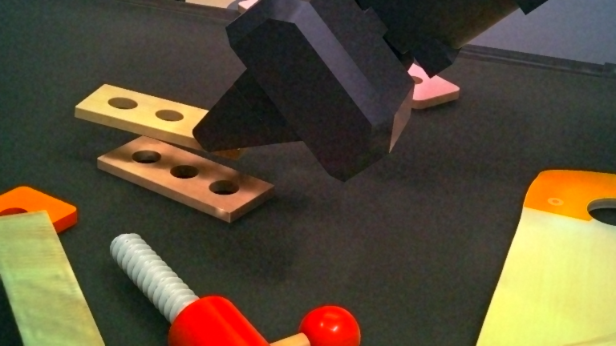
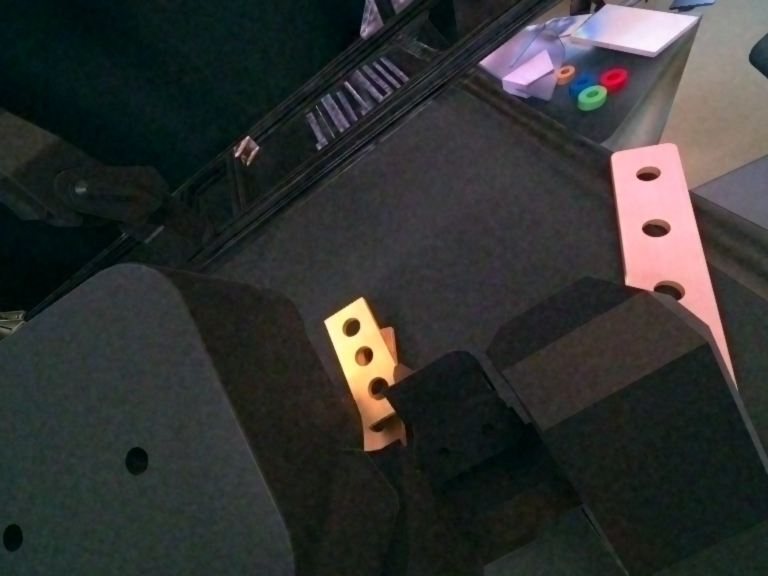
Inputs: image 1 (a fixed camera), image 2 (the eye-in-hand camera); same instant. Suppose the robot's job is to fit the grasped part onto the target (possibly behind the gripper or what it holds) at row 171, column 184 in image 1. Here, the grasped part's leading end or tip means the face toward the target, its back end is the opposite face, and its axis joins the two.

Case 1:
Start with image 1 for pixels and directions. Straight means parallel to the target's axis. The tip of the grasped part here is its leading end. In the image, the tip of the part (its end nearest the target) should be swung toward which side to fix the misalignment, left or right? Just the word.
right

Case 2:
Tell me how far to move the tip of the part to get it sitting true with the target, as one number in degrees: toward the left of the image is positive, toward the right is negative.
-6°

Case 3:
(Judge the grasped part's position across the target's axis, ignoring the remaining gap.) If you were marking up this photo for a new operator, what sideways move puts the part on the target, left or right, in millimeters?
Right, 7.0 mm

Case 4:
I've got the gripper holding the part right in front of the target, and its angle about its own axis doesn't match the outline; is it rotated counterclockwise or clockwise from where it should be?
It's rotated 19° counterclockwise from where it should be.

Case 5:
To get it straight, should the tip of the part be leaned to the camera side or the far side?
Lean it 2° to the far side.

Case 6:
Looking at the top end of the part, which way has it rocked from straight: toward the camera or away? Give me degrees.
Away from the camera, 2°

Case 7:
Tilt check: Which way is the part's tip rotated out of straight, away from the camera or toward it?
The tip is rotated 2° toward the camera.

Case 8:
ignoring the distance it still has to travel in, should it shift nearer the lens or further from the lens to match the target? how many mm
nearer the lens, 10.5 mm
